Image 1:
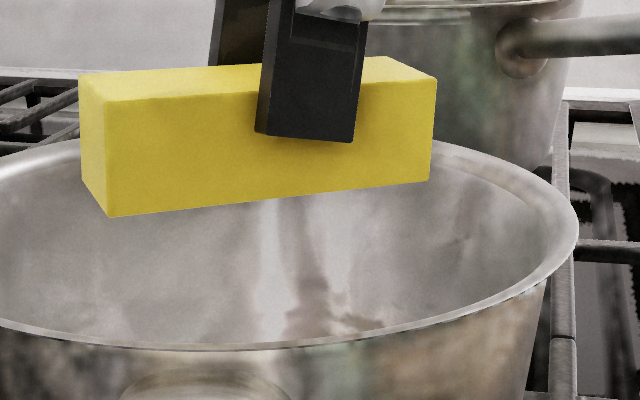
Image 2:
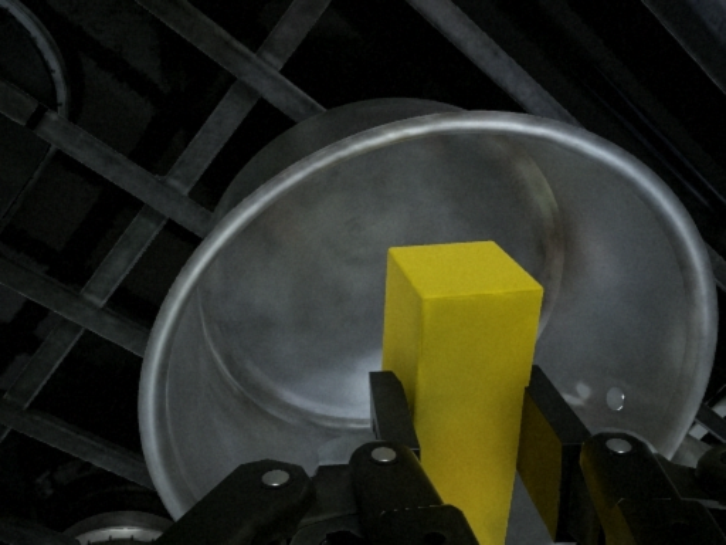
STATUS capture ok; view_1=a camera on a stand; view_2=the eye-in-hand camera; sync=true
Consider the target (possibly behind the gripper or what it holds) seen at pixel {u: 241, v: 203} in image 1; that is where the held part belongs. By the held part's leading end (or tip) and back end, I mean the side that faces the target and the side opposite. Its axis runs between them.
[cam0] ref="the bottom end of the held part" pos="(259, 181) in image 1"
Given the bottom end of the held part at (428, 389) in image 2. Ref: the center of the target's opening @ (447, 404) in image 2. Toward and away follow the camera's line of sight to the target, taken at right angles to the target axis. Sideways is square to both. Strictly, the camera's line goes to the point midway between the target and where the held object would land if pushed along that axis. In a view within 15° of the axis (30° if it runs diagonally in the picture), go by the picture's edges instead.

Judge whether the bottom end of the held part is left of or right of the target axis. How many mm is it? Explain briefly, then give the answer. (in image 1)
Leading end at (259, 181), target at (241, 203)
Gap along the axis ≈ 2.7 mm
Pushed straight in, it lands at (259, 191)
Its miss has a component of 18.4 px right
Scale that way ≈ 4.19 px/mm
Offset = 18.4 / 4.19 = 4.4 mm
Final answer: 4.4 mm right

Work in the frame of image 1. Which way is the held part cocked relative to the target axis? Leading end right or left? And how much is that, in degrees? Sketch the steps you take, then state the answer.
Leading end at (259, 181)
10 mm back along its center line: (260, 141)
If it were straight, that would be at (258, 141)
The difference has a component of 1.7 px right
At about 4.18 px/mm, that's 1.7 / 4.18 = 0.4 mm
Its back end leans asin(0.4 / 10) = 2° that way, so its leading end points left
Final answer: 2° left

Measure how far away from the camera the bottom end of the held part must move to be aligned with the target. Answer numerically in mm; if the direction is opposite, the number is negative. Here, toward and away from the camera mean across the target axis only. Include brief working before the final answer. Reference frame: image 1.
Image 1: leading end at (259, 181), target at (241, 203)
Image 2: leading end at (428, 389), target at (447, 404)
Let g be the gap along the axis, d the offset away from image 1's camera, and s the offset to the right in image 1
s ≈ 4.4 mm
In image 1 it looks 5.2 mm out along the axis: 0.95 g + 0.31 d = 5.2
In image 2 it looks -5.3 mm out along the axis: 0.65 g - 0.55 d - 0.52 s = -5.3
Solving: g = 2.7 mm, d = 8.6 mm
Final answer: -8.6

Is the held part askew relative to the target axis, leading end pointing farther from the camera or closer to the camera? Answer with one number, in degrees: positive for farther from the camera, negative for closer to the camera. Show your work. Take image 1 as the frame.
If it were straight, the held part would be seen about 73° from end-on
It's seen about 71° from end-on
Its back end leans 73 - 71 = 2° closer to the camera, so its leading end points farther from the camera
Final answer: 2
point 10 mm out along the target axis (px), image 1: (240, 162)
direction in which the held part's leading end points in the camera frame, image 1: [-0.04, 0.94, 0.35]
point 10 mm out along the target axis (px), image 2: (459, 427)
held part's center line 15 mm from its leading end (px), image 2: (449, 425)
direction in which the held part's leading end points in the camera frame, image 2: [-0.24, -0.41, 0.88]
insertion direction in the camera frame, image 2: [-0.18, -0.44, 0.88]
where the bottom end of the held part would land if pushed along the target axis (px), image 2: (426, 383)
